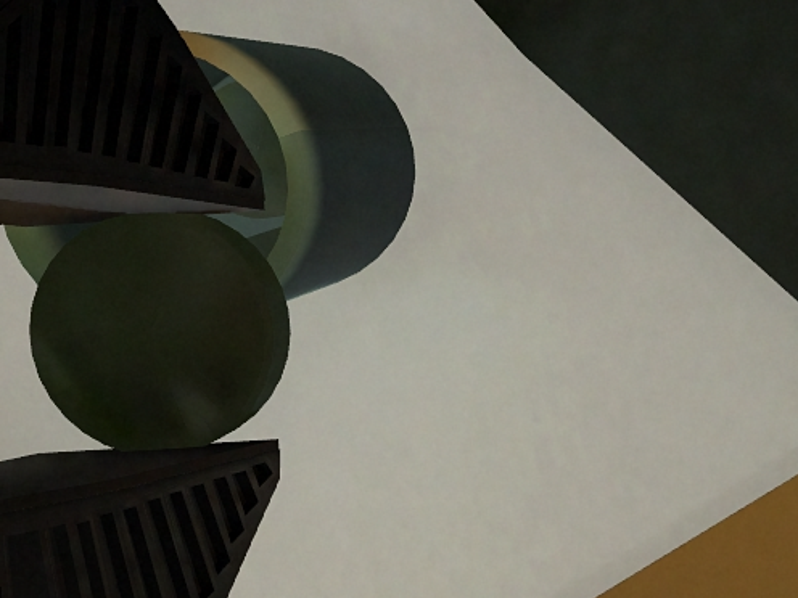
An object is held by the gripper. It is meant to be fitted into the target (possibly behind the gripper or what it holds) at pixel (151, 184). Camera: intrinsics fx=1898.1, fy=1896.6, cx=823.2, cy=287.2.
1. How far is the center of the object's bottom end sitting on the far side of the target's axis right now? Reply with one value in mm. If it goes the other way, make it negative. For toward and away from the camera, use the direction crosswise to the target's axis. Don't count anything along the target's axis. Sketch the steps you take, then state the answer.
Leading end at (173,327), target at (151,184)
Gap along the axis ≈ 25.7 mm
Pushed straight in, it lands at (241,303)
Its miss has a component of 58.5 px nearer to the camera
Scale that way ≈ 8.19 px/mm
Offset = 58.5 / 8.19 = 7.1 mm
Answer: -7.1
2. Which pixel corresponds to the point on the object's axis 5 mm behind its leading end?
(155,333)
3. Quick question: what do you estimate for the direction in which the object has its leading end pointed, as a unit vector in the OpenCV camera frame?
[0.02, -0.11, 0.99]
